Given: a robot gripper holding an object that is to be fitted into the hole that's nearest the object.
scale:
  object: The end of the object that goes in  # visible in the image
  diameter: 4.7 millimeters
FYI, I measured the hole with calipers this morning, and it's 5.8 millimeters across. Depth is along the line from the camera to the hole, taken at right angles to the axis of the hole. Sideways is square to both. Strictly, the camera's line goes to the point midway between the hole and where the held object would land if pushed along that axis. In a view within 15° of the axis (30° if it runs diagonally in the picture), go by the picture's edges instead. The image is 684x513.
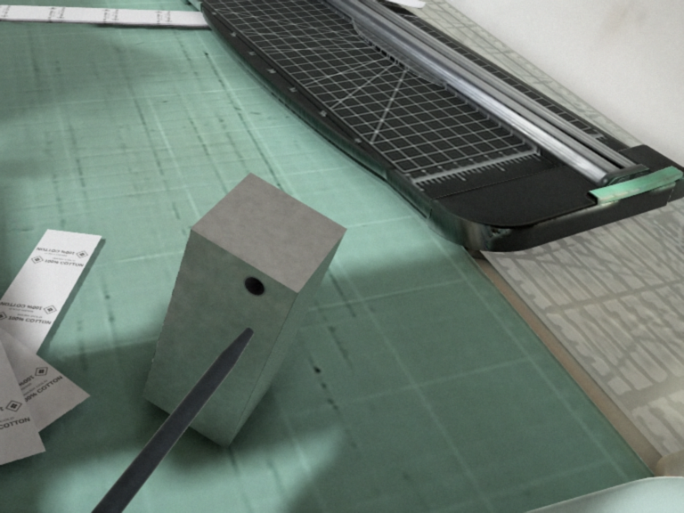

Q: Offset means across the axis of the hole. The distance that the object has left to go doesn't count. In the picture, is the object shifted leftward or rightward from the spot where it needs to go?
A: It's shifted rightward.
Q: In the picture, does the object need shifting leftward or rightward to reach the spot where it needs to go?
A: It needs shifting leftward.
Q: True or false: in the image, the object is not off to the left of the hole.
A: True
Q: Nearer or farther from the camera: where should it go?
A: nearer
